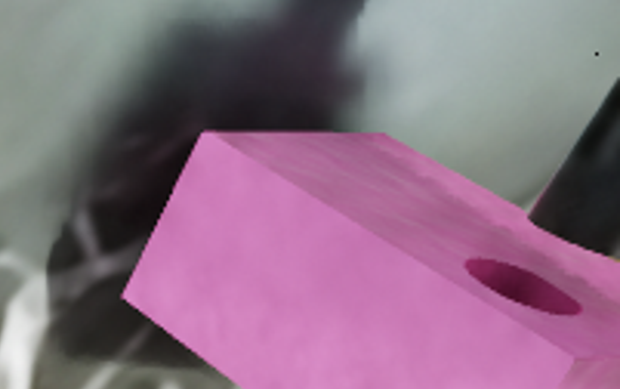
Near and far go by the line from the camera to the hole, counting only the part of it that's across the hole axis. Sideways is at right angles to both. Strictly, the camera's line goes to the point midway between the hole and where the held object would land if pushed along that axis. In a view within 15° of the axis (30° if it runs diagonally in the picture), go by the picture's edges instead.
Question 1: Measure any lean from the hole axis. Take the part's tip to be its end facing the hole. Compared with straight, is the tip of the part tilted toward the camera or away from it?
The tip is tilted 5° toward the camera.
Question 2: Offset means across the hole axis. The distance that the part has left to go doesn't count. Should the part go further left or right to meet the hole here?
left
